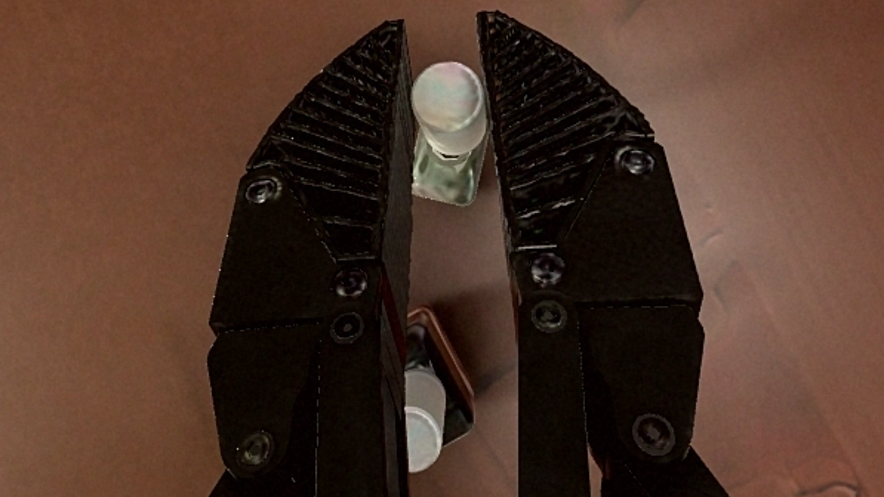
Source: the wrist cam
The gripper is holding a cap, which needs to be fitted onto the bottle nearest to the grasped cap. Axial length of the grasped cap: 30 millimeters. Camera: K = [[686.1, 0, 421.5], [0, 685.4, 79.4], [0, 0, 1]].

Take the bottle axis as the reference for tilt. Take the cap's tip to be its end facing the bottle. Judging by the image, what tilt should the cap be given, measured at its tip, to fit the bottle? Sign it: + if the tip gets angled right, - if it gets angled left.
-2°
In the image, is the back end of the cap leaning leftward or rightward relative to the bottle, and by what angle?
Leftward, 2°
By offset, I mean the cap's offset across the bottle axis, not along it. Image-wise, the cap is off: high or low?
High
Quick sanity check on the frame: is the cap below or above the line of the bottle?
Above
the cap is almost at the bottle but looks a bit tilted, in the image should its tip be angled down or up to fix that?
its tip should be angled up.
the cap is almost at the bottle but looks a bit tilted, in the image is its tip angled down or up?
its tip is angled down.
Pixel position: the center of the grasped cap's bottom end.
[454, 124]
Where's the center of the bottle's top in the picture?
[448, 143]
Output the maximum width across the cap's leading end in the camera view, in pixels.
63 px
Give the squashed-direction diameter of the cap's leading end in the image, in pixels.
62 px
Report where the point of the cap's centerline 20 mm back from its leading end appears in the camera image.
[449, 106]
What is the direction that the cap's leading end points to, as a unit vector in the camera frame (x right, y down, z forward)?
[0.10, 0.27, 0.96]
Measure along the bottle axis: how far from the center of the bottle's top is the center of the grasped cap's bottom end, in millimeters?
Unclear when looking along the axis: about 0 to 13 mm. A look from the side would help.
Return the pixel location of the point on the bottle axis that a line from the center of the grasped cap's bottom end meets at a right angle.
[448, 143]
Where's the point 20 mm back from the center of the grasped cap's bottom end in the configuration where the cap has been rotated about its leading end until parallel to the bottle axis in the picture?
[453, 120]
